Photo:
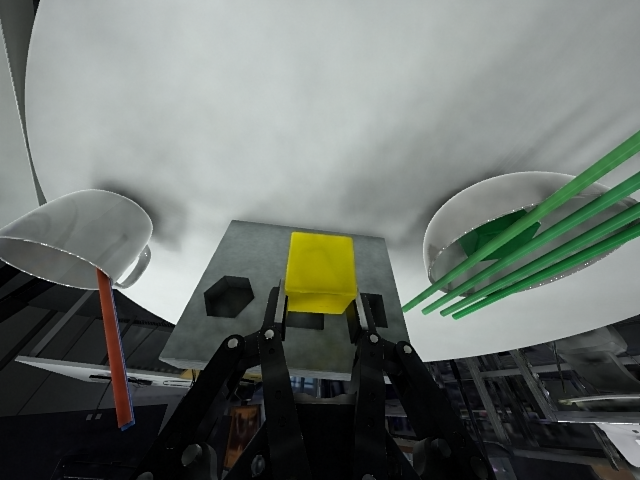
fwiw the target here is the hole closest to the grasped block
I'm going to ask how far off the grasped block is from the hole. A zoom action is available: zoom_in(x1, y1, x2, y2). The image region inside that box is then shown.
zoom_in(260, 220, 400, 360)
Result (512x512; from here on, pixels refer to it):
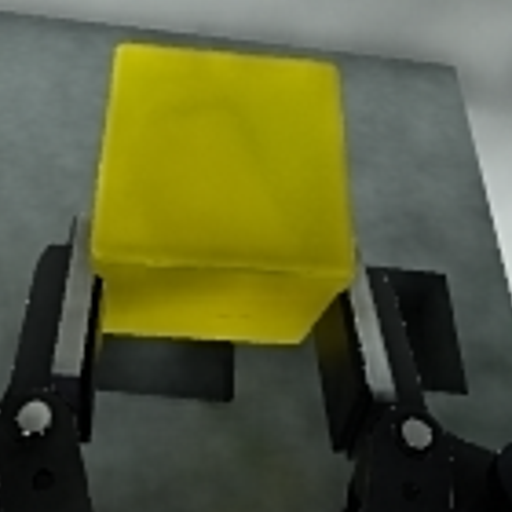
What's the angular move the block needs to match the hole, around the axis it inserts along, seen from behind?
2 degrees clockwise
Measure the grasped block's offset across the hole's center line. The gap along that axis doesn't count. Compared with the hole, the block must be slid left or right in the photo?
Left
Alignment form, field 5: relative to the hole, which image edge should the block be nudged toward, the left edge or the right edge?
Left edge
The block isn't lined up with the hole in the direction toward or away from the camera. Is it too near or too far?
Too far
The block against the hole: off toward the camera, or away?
away
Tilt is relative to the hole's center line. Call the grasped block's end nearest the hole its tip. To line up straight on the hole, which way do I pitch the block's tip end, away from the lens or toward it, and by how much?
Toward the lens, 7°
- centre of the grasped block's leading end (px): [201, 240]
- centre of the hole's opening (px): [147, 300]
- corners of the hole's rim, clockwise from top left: [73, 213], [238, 230], [233, 403], [37, 385]
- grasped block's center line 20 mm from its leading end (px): [209, 208]
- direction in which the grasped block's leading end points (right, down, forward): [-0.12, 0.57, 0.81]
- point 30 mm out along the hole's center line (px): [153, 249]
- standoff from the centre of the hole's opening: 30.0 mm
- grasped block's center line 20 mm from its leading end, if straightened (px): [210, 199]
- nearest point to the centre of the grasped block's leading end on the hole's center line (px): [153, 249]
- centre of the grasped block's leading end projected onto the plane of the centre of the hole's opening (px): [190, 292]
